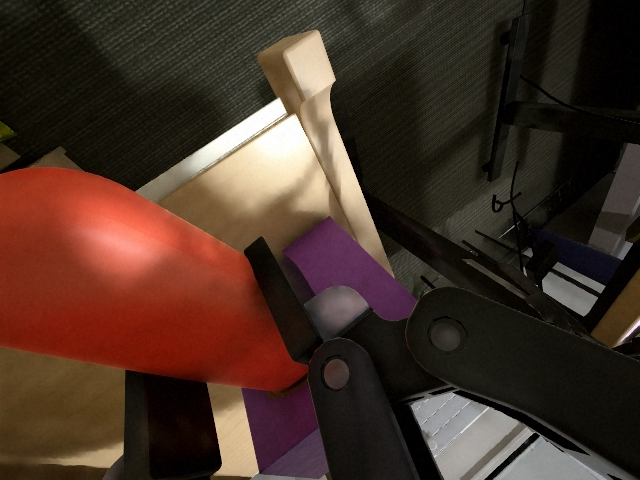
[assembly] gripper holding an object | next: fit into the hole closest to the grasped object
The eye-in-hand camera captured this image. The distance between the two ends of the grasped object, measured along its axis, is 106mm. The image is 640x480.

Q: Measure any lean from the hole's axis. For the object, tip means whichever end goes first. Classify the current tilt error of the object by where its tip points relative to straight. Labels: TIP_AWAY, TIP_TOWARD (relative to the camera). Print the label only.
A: TIP_AWAY
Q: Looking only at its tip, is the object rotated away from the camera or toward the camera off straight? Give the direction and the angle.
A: Away from the camera, 6°
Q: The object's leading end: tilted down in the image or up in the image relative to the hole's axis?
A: Up
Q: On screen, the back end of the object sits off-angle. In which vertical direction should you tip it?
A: Up
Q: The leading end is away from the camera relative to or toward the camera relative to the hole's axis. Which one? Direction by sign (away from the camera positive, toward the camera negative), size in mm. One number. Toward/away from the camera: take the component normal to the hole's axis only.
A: 0
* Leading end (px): (301, 349)
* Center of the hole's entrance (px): (306, 351)
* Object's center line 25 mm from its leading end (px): (269, 337)
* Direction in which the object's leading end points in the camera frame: [0.42, 0.49, 0.76]
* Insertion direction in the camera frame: [0.42, 0.63, 0.66]
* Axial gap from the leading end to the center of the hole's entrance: 4 mm
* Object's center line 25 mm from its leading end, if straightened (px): (271, 326)
